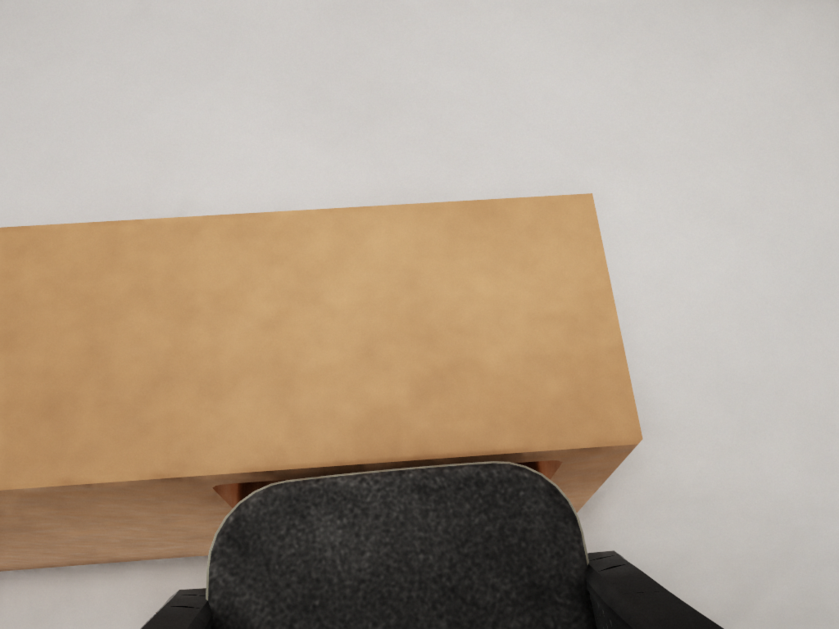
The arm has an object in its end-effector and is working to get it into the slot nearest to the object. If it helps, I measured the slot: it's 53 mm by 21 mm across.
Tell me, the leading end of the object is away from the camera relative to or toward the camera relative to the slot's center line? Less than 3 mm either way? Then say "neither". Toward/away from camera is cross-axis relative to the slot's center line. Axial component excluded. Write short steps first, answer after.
Leading end at [391, 486], slot at [390, 489]
Gap along the axis ≈ 1.9 mm
Pushed straight in, it lands at [390, 474]
Its miss has a component of 14.6 px toward the camera
Scale that way ≈ 1.59 px/mm
Offset = 14.6 / 1.59 = 9.2 mm
=> Toward
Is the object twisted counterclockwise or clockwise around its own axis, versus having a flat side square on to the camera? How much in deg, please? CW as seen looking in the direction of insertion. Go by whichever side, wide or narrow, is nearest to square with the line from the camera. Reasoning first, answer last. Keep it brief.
Across its leading end, its midline runs from [261, 498] to [518, 474]
Square to the camera, that would run from [261, 499] to [518, 474]
So it's rolled about 0°
=> 0 deg
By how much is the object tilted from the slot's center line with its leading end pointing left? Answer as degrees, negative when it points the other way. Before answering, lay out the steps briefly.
Leading end at [391, 486]
10 mm back along its center line: [397, 554]
If it were straight, that would be at [395, 555]
The difference has a component of 1.5 px right
At about 6.94 px/mm, that's 1.5 / 6.94 = 0.2 mm
Its rear end leans asin(0.2 / 10) = 1° that way, so its leading end points left
=> 1
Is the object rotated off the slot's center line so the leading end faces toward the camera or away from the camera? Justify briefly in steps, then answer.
Leading end at [391, 486]
10 mm back along its center line: [397, 554]
If it were straight, that would be at [395, 555]
The difference has a component of 0.7 px toward the camera
At about 1.16 px/mm, that's 0.7 / 1.16 = 0.6 mm
Its rear end leans asin(0.6 / 10) = 3° that way, so its leading end points away from the camera
=> Away
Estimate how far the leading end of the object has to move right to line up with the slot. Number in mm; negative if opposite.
-0.2
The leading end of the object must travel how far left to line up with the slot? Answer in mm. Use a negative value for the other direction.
0.2
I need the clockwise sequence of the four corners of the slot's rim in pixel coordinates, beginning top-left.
[210, 485], [564, 459], [543, 492], [237, 515]
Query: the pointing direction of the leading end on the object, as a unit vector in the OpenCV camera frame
[-0.10, -0.87, 0.49]
